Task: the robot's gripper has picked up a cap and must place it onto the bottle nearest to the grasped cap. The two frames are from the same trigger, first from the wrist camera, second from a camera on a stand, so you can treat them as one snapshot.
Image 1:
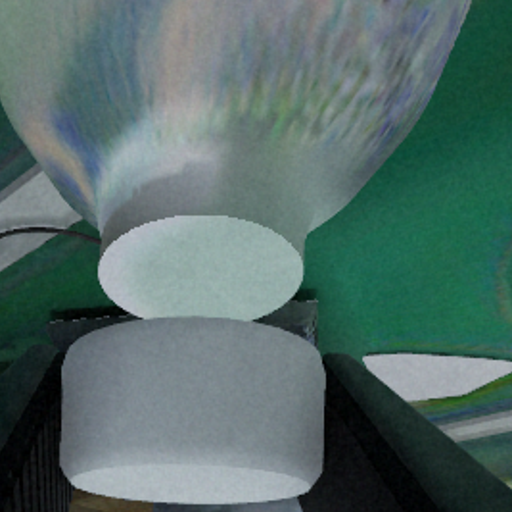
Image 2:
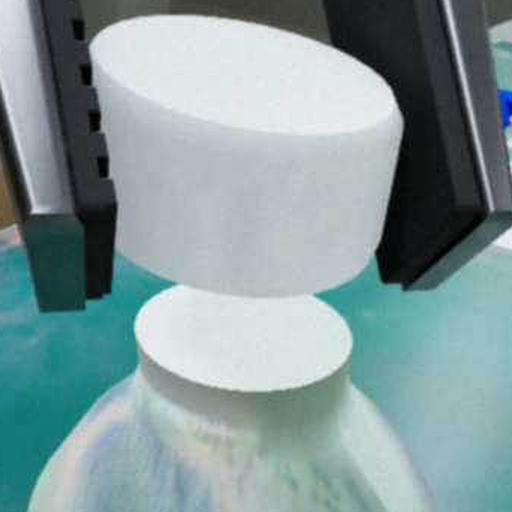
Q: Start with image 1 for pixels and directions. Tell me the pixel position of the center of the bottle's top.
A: x=199, y=279

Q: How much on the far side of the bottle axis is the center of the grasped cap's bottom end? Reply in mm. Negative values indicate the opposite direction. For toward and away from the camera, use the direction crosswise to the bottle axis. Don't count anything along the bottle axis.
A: -2

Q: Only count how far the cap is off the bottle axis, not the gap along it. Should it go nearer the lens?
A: No

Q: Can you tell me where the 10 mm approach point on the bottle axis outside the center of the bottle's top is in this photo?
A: x=198, y=340

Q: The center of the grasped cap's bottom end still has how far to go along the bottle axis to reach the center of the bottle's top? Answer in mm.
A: 15 mm

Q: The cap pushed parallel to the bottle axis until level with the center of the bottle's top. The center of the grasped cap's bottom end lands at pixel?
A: x=194, y=271

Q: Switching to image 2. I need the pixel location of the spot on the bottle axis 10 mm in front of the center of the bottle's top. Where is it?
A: x=249, y=260

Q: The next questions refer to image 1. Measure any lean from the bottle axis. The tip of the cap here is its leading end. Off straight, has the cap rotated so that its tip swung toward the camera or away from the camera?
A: Toward the camera

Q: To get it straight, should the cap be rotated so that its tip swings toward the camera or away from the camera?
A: Away from the camera

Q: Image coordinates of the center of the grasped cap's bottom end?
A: x=192, y=366

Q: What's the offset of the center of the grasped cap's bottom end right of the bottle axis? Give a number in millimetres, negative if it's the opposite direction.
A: -1

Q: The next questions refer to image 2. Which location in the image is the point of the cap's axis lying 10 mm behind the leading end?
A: x=246, y=135

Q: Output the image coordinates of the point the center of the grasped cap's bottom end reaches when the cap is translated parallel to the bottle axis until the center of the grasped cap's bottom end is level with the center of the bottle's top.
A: x=236, y=321

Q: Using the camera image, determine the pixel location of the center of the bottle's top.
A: x=246, y=327

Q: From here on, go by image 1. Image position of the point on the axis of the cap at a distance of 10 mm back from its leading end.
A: x=190, y=436

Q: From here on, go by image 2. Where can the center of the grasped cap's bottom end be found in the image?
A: x=240, y=216
